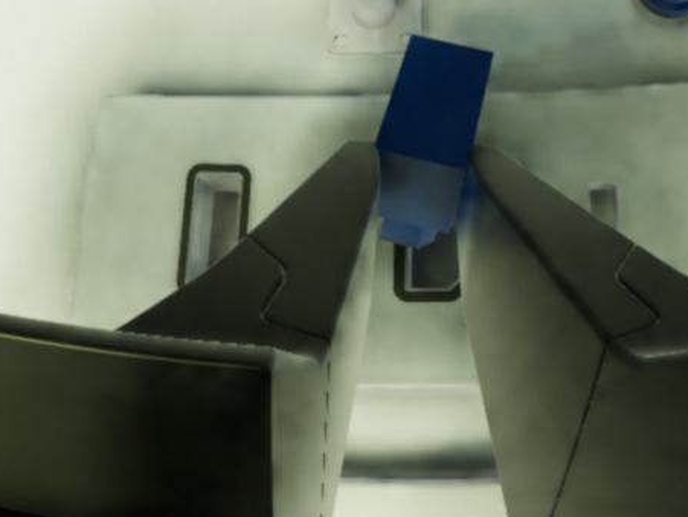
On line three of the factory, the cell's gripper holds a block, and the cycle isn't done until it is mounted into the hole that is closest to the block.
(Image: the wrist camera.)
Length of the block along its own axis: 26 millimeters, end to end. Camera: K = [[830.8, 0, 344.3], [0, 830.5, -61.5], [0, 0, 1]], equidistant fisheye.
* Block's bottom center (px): (417, 202)
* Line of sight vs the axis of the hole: 12.2 degrees
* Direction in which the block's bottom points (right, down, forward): [-0.03, 0.77, 0.64]
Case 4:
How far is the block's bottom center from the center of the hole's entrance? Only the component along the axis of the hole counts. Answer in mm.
Hard to tell when looking along the axis: roughly 1 to 15 mm. A look from the side would help.
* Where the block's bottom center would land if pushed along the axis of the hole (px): (418, 209)
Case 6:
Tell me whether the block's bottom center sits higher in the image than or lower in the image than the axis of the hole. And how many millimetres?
Higher, 3.9 mm
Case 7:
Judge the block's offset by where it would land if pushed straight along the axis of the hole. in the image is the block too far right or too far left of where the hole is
too far left
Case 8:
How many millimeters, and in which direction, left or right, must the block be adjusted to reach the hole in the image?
3.3 mm, right
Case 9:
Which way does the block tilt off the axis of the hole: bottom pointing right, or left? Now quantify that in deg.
Left, 8.2 degrees
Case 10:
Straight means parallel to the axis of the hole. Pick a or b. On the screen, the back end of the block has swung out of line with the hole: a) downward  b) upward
b
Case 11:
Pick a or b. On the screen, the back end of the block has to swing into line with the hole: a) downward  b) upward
a
